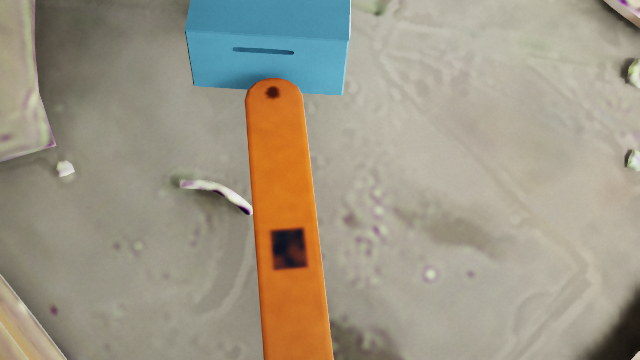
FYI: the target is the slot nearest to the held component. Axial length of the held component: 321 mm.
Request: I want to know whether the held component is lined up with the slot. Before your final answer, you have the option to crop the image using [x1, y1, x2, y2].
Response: [180, 0, 450, 270]
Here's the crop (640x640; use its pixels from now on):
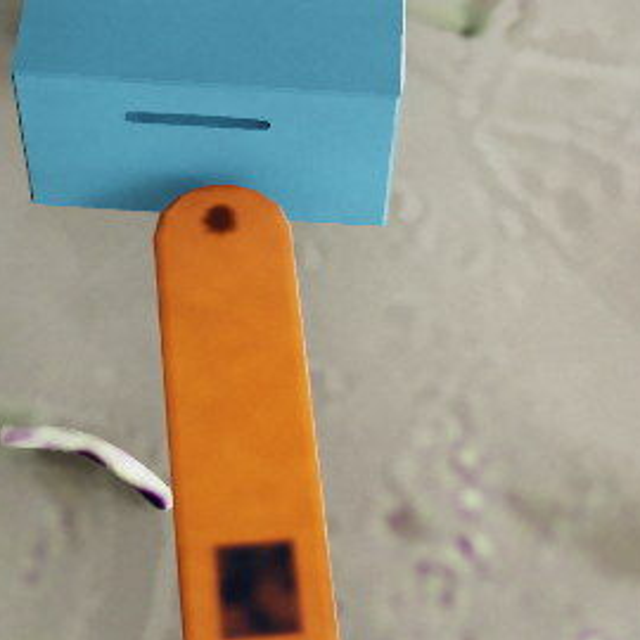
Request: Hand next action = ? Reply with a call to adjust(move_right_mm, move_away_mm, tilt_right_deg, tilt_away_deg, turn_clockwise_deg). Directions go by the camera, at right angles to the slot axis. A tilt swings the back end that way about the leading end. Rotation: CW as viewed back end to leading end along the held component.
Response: adjust(-3.0, -8.4, -9, -3, 0)
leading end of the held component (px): (217, 185)
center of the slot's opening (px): (195, 120)
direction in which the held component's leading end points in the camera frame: [-0.11, -0.88, 0.46]
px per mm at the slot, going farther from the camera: 6.4
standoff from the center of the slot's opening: 1.4 mm
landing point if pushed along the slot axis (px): (218, 175)
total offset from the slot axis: 8.9 mm
